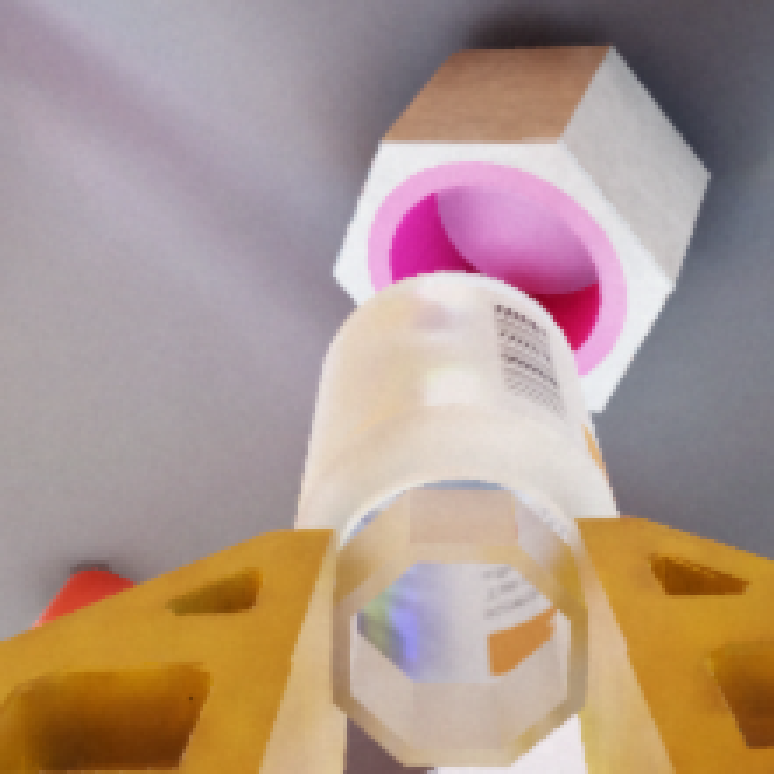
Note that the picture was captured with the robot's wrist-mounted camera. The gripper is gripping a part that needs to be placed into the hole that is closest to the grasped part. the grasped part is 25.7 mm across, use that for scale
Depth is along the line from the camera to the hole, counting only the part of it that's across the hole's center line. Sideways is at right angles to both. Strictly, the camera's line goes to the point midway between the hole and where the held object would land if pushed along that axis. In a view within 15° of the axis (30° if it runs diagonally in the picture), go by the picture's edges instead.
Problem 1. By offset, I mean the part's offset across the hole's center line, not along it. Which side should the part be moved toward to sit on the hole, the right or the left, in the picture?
left
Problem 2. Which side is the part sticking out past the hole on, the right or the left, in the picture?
right
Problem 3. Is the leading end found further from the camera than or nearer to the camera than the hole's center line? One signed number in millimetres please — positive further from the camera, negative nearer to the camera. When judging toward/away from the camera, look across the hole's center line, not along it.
-10
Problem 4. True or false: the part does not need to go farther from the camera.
False
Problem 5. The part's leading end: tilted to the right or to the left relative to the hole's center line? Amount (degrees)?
left, 12.7°
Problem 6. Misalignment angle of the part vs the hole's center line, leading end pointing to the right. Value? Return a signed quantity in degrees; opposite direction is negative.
-12.7
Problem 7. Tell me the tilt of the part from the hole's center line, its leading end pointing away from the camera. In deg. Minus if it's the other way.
20.8
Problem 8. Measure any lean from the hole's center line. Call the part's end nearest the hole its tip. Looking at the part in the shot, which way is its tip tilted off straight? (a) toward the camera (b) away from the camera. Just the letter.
b
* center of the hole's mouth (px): (492, 281)
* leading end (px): (449, 387)
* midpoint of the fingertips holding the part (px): (456, 581)
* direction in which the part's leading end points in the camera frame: [0.00, -0.25, 0.97]
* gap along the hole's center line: 31 mm
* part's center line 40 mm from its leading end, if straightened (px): (275, 717)
